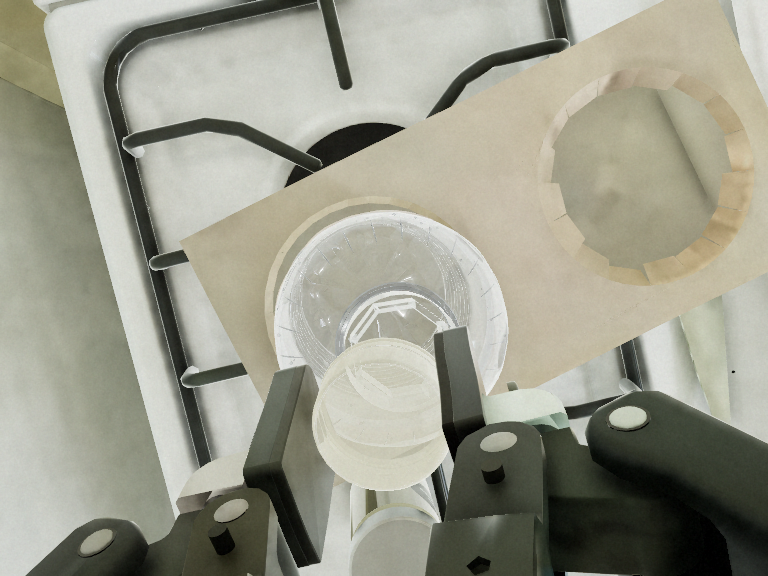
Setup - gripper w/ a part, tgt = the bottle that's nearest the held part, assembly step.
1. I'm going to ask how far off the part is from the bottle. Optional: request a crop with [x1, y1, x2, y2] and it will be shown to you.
[280, 200, 570, 490]
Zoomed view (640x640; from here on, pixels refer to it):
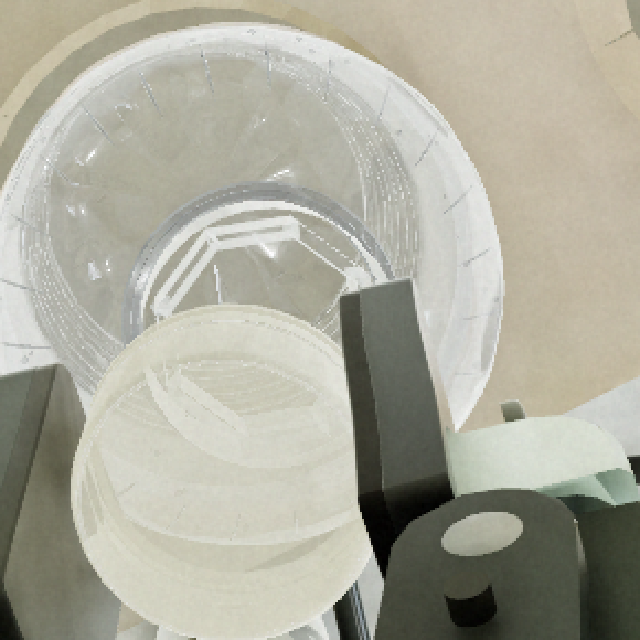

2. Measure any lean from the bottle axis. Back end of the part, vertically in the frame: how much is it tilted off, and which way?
9°, down

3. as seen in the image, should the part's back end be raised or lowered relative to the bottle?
it should be raised.

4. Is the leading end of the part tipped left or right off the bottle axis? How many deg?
Right, 6°

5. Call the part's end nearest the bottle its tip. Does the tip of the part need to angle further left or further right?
Further left

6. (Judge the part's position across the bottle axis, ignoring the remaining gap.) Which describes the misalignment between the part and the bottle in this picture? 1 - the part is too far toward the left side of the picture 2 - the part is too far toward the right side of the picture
1

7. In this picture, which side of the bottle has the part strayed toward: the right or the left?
It has strayed toward the left.

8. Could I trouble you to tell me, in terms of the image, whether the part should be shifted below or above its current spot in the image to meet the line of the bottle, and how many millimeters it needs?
Above, 10 mm

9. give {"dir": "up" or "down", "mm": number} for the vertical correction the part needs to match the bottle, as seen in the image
{"dir": "up", "mm": 10}
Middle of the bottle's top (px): (270, 337)
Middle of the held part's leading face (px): (234, 447)
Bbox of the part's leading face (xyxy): [87, 304, 383, 586]
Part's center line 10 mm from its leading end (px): (227, 488)
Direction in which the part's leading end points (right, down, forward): [0.06, -0.21, 0.98]
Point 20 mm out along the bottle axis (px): (287, 372)
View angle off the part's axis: 21°

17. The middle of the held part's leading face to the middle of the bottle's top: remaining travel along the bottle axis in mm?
Can't tell exactly from nearly end-on: roughly 1 to 18 mm. A side view would settle it.
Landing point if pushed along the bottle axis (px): (232, 438)
